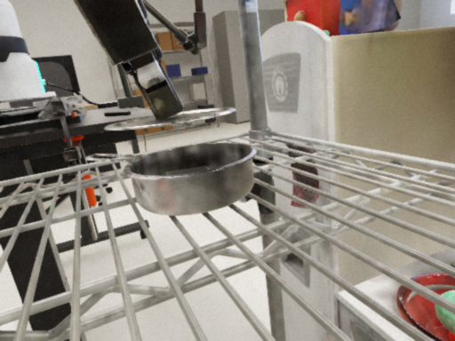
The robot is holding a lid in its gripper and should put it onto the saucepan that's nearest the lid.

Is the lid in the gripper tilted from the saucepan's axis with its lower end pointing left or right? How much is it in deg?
0 deg

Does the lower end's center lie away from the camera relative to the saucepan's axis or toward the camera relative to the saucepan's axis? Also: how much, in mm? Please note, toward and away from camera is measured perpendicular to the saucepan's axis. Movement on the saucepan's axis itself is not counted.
Unclear from this view: somewhere between 11 mm away and 26 mm away. I'd look again from closer, or from another side.

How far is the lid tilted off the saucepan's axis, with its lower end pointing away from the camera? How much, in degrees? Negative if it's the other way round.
-1

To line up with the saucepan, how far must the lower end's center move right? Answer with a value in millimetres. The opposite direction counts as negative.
9

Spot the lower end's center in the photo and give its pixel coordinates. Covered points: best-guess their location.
(172, 120)

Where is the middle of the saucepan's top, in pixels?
(191, 156)

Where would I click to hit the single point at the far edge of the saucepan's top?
(188, 144)

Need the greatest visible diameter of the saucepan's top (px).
135

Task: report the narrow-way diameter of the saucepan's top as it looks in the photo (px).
30

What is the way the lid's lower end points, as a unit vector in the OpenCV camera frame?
[0.13, 0.96, 0.26]

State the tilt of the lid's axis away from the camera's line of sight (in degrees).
86

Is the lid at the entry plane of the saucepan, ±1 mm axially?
No

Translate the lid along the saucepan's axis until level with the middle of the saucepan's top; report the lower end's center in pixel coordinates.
(178, 153)

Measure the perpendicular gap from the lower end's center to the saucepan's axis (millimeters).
18

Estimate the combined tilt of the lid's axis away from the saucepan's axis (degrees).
1
